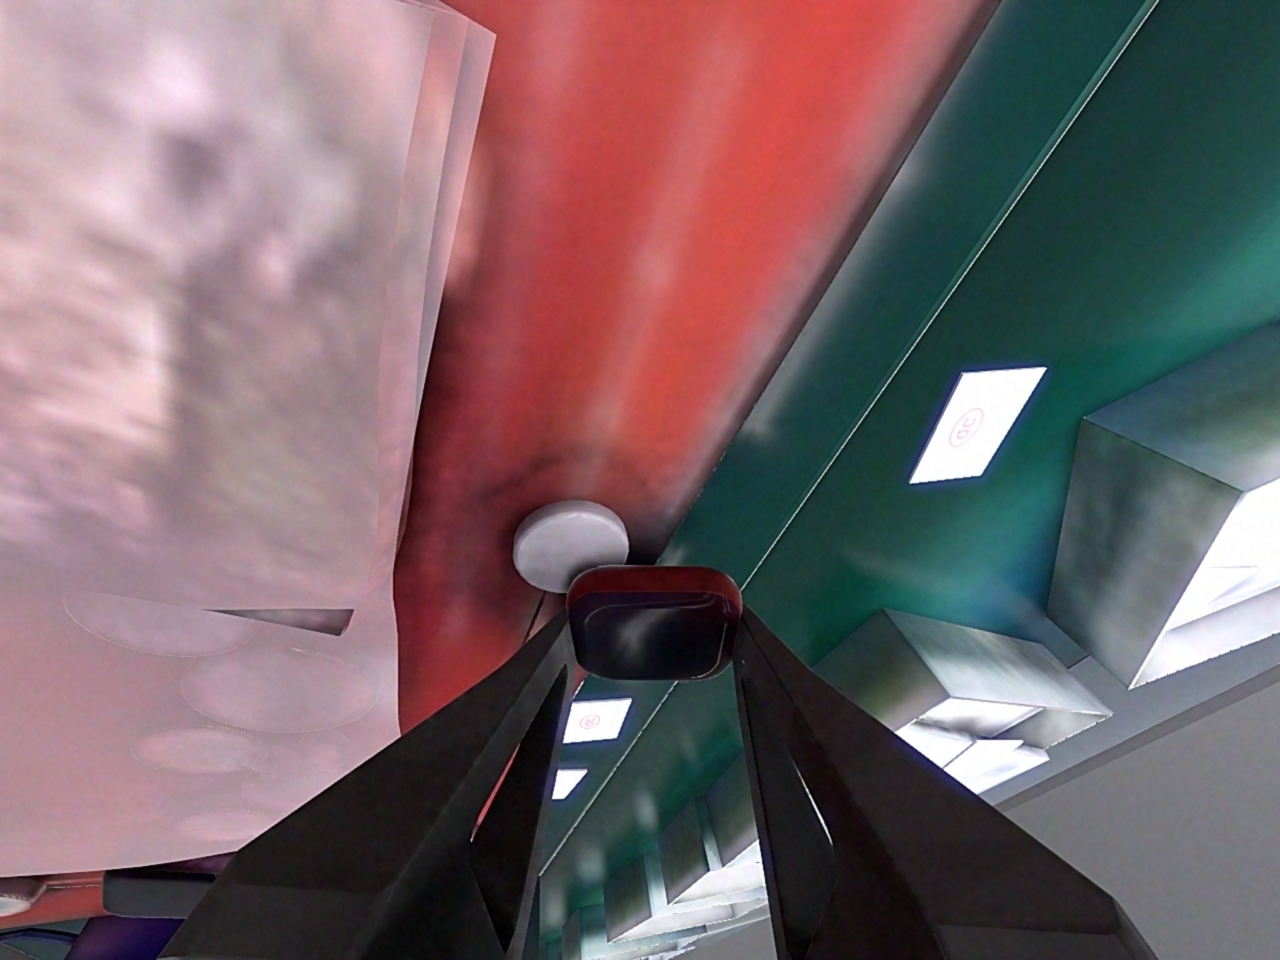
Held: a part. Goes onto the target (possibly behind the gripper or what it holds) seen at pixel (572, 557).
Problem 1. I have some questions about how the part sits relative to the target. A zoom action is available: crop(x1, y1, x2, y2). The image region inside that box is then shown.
crop(450, 390, 890, 830)
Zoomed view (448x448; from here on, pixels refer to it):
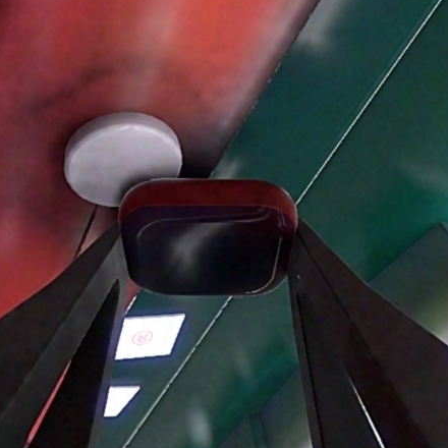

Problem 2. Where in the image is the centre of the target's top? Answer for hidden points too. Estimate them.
(124,170)

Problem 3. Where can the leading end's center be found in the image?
(207,220)

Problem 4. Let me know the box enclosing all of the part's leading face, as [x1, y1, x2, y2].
[126, 174, 288, 260]

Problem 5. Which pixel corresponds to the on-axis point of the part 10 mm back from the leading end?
(207,253)

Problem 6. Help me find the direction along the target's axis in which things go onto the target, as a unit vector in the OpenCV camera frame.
[-0.18, -0.59, 0.79]

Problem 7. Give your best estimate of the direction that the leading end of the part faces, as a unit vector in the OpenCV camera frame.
[0.02, -0.58, 0.81]

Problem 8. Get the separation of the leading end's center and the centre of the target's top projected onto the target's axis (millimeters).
7

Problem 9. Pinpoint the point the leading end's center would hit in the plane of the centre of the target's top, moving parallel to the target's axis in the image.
(201,199)

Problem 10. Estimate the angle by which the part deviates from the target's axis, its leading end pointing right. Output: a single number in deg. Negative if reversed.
11.3

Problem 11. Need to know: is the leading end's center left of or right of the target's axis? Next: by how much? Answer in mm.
19 mm right

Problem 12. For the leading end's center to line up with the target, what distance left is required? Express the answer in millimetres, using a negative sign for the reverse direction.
19

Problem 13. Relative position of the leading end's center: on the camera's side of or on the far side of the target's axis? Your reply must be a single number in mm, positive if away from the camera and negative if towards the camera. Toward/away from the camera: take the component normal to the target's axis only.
17

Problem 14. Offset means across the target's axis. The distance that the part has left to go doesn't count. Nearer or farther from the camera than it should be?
farther

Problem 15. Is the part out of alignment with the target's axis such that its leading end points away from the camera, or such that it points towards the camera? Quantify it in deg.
1.9° away

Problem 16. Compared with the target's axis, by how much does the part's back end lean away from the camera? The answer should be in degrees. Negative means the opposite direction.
-1.9
